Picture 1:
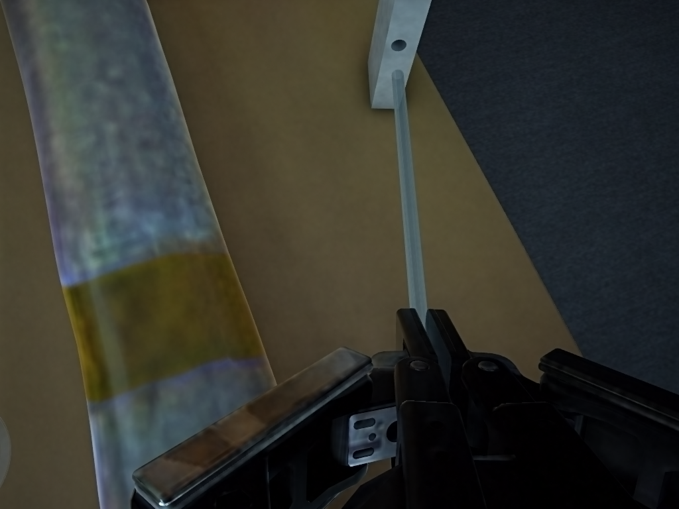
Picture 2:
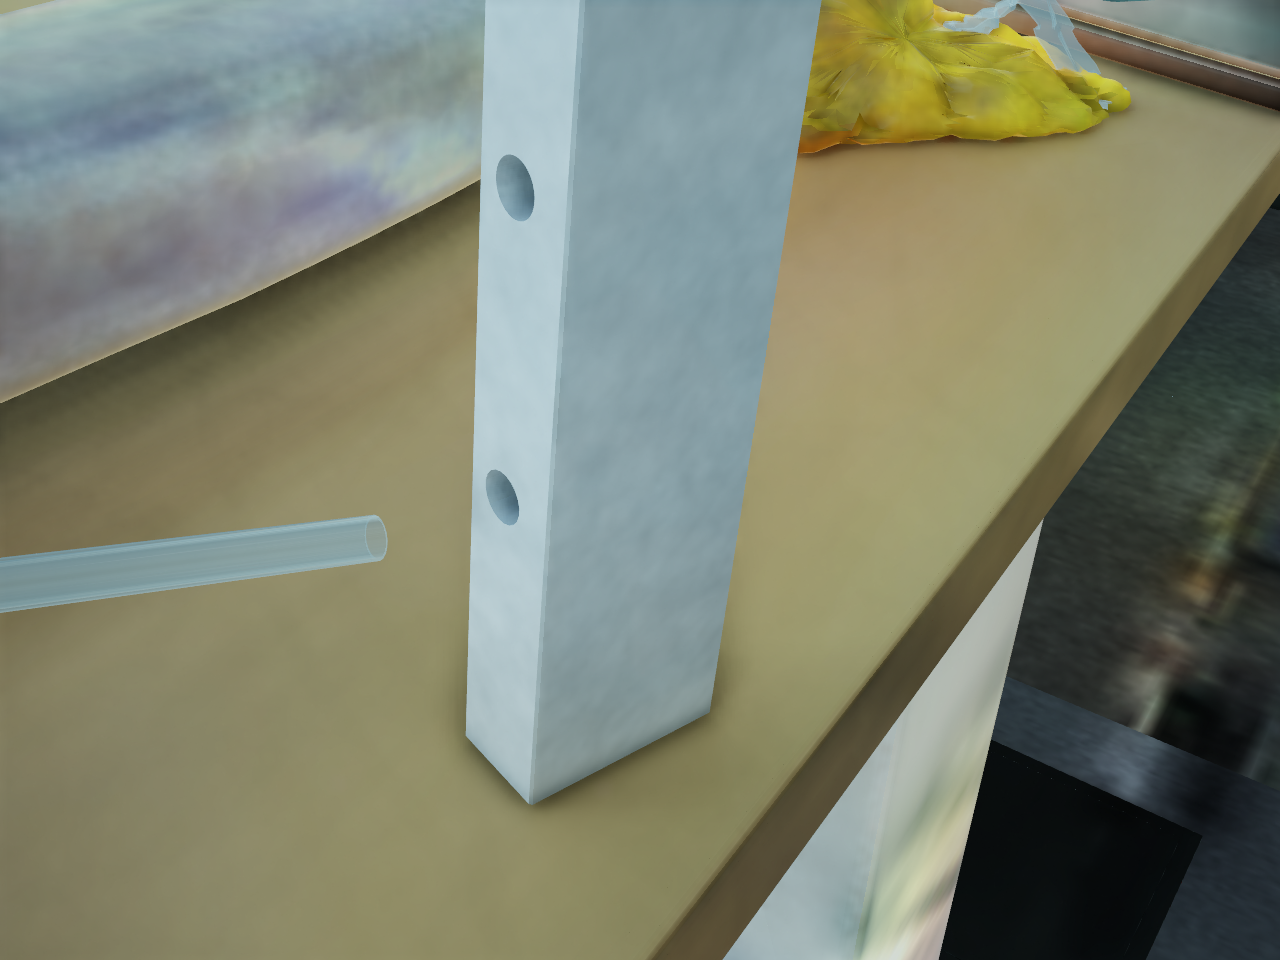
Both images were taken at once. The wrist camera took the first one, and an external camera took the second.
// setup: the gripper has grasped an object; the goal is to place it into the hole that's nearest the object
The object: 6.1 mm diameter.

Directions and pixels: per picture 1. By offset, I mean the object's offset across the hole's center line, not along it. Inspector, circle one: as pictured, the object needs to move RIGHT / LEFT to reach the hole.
Right
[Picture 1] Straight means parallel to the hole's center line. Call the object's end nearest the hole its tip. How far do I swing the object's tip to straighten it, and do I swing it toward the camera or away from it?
13°, toward the camera
